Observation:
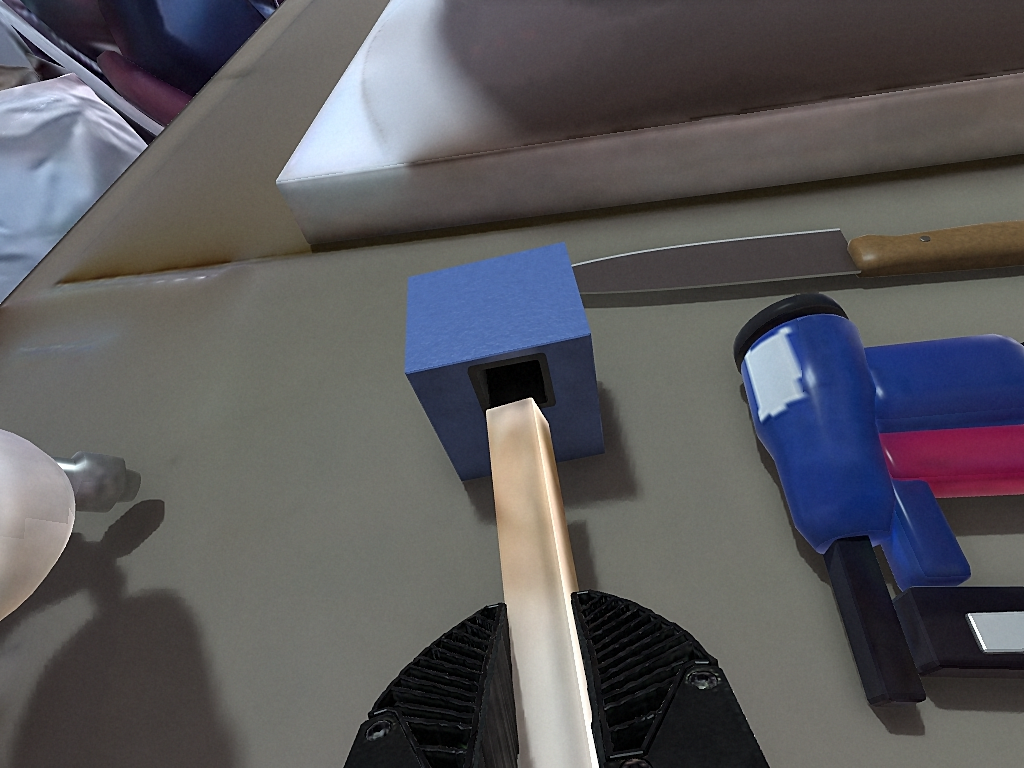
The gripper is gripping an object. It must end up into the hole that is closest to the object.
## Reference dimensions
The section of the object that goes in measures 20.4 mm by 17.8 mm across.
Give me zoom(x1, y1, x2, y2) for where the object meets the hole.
zoom(290, 230, 690, 630)
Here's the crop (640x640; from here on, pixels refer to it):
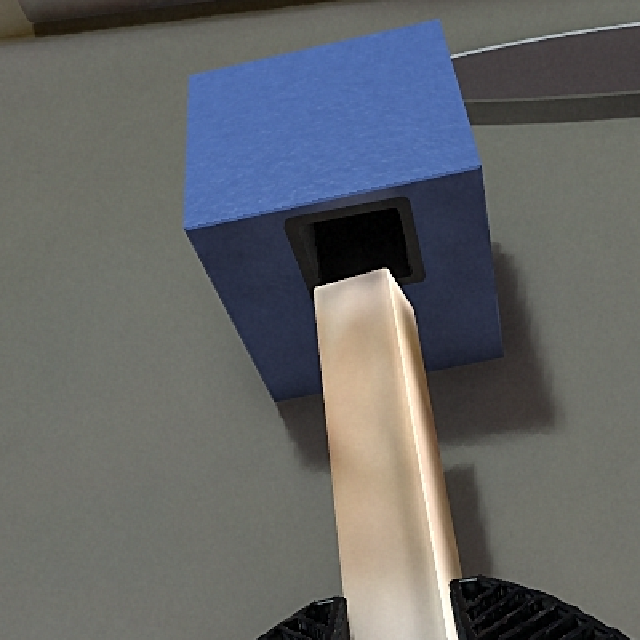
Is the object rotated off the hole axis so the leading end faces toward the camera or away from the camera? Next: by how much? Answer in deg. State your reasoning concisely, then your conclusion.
Leading end at (363, 296)
50 mm back along its center line: (394, 514)
If it were straight, that would be at (393, 505)
The difference has a component of 10.0 px away from the camera
At about 2.26 px/mm, that's 10.0 / 2.26 = 4.4 mm
Its back end leans asin(4.4 / 50) = 5° that way, so its leading end points toward the camera
Final answer: 5 deg toward
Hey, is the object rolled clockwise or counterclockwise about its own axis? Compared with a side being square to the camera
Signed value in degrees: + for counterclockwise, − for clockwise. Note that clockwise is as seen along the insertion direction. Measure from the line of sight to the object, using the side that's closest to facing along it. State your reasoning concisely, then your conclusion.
Across its leading end, its midline runs from (328, 307) to (400, 285)
Square to the camera, that would run from (325, 302) to (402, 291)
So it's rolled about 16° counterclockwise
Final answer: 16
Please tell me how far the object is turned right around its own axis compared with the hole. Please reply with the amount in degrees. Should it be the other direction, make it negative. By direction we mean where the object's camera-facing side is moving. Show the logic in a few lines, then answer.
Across its leading end, its midline runs from (328, 307) to (400, 285)
Matched to the hole, that would run from (326, 304) to (402, 289)
So it's rolled about 10° left
Final answer: -10
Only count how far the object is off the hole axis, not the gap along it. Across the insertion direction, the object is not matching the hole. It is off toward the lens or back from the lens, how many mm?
Toward the lens, 0.9 mm.
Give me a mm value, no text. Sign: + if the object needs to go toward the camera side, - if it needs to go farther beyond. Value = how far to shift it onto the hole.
-0.9
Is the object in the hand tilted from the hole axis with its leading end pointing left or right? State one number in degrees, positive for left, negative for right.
0
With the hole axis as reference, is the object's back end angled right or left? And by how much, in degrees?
0 deg
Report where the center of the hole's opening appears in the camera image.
(357, 251)
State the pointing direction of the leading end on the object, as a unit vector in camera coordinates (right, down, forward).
[-0.11, -0.80, 0.59]
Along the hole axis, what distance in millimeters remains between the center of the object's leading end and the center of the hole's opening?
14.3 mm
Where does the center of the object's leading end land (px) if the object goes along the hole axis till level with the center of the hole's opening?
(357, 249)
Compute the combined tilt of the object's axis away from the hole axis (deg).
5
